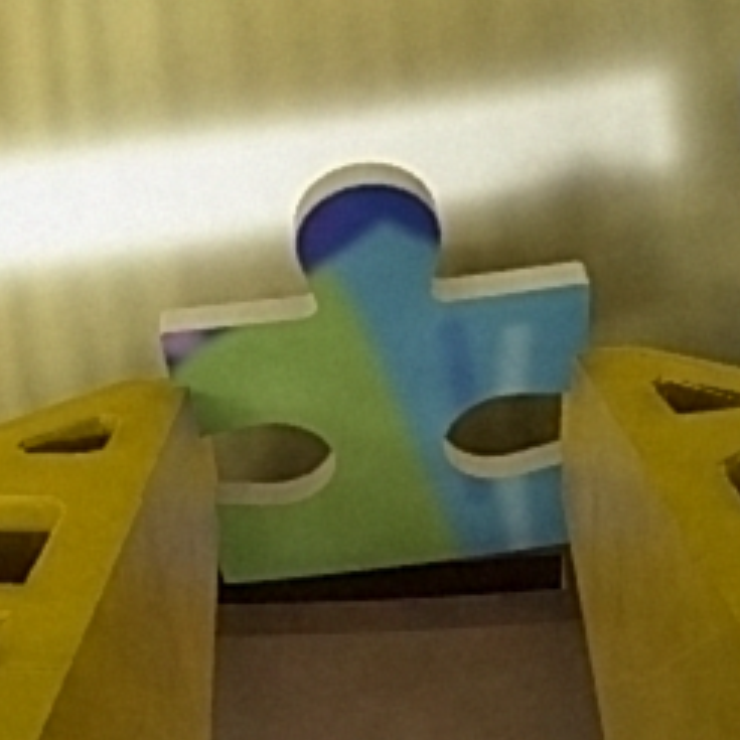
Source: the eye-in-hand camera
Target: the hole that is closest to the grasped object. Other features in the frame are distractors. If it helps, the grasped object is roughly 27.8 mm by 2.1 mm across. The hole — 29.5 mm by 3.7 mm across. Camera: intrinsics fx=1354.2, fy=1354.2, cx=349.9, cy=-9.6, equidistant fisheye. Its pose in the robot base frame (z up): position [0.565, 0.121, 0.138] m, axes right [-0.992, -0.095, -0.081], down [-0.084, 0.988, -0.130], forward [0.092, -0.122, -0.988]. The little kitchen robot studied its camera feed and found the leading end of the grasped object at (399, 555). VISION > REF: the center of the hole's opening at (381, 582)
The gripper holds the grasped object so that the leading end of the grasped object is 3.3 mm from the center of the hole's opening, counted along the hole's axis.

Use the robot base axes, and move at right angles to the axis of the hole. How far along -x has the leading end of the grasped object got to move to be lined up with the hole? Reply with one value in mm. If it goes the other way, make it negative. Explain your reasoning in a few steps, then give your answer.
Move right ≈ -1.7 mm, along [-0.97, -0.21, -0.09]
Move to the far side ≈ 0.0 mm, along [0.19, -0.53, -0.83]
x: -1.7 × -0.97 + 0.0 × 0.19 = 1.6 mm
Final answer: -1.6

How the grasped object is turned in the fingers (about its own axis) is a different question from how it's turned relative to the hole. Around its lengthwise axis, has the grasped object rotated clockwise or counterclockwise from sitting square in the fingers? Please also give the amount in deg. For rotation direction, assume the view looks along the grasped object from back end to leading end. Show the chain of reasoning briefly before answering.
Across its leading end, its midline runs from (224, 573) to (573, 531)
Square in the fingers, that would run from (224, 566) to (574, 538)
So it's rolled about 3° counterclockwise
Final answer: 3° counterclockwise

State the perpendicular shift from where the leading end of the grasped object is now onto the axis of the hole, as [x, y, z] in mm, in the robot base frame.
[1.7, 0.3, 0.1]

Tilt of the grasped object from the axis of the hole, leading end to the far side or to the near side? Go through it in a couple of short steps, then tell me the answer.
If it were straight, the grasped object would be seen about 40° from end-on
It's seen about 34° from end-on
Its back end leans 40 - 34 = 6° to the near side, so its leading end points to the far side
Final answer: Far side

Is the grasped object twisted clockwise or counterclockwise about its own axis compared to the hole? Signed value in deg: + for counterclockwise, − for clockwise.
6

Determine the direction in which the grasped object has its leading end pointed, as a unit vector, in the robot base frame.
[-0.10, 0.77, -0.63]

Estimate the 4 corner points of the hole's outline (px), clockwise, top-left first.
(203, 570), (562, 553), (566, 588), (198, 604)

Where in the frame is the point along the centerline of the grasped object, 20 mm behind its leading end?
(383, 392)

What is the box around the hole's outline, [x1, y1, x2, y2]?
[198, 553, 566, 604]

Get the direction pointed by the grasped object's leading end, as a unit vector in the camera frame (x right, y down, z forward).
[0.08, 0.85, 0.52]

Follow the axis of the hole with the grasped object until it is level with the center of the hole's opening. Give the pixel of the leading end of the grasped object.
(402, 580)

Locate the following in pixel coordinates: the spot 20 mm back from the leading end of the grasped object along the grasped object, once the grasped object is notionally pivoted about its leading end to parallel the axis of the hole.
(379, 373)
